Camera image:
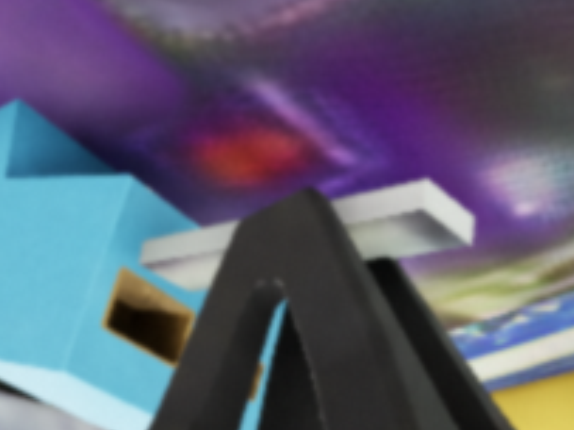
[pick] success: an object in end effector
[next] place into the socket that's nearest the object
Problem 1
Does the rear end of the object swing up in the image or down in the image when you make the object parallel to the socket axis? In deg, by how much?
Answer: Down, 9°

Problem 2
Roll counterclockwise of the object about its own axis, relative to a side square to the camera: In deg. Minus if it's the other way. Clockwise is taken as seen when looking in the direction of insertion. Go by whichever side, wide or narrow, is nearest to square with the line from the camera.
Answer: -29

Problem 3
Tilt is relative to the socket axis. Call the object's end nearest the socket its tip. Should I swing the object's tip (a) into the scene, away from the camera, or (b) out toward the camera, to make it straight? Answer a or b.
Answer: b

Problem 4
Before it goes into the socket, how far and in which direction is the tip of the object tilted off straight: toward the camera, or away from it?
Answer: 2° away from the camera

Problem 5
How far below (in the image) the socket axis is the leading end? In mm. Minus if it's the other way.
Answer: -9.2

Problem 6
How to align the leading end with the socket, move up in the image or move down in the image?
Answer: Down

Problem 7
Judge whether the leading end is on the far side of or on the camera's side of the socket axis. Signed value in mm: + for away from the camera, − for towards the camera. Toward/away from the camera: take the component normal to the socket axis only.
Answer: 0.1

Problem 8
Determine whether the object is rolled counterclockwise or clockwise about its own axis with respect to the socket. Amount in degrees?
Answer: Counterclockwise, 3°
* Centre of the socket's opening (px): (150, 319)
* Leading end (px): (168, 266)
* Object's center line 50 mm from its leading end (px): (420, 219)
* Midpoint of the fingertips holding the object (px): (309, 224)
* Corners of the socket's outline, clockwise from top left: (124, 270), (192, 313), (175, 365), (105, 326)
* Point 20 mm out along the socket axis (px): (239, 328)
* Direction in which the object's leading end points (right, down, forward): [-0.84, 0.19, 0.50]
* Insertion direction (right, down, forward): [-0.87, 0.03, 0.50]
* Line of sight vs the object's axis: 45°
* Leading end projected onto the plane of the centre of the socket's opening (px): (154, 265)
